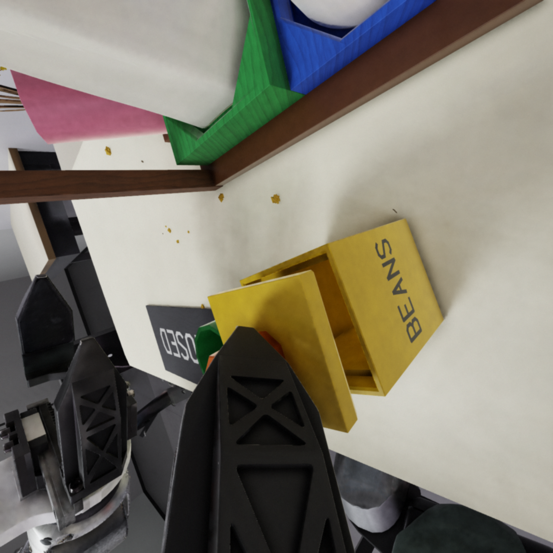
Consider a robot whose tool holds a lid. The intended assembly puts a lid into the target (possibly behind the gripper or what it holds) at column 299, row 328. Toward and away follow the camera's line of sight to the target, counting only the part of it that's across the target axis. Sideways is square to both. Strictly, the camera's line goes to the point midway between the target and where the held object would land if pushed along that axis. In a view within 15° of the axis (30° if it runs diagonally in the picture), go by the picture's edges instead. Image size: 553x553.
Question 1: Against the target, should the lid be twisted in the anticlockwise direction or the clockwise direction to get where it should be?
anticlockwise

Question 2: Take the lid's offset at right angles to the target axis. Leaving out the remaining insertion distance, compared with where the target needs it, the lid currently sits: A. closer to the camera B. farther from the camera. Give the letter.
A

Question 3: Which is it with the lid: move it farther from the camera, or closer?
Move it farther from the camera, 2.3 mm.

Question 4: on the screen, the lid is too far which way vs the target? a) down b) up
a

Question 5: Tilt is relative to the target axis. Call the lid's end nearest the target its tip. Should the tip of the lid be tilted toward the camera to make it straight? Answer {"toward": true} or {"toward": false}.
{"toward": true}

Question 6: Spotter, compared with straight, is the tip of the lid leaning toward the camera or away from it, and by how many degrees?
Away from the camera, 3°

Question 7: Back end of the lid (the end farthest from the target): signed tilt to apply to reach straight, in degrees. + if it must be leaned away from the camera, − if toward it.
3°
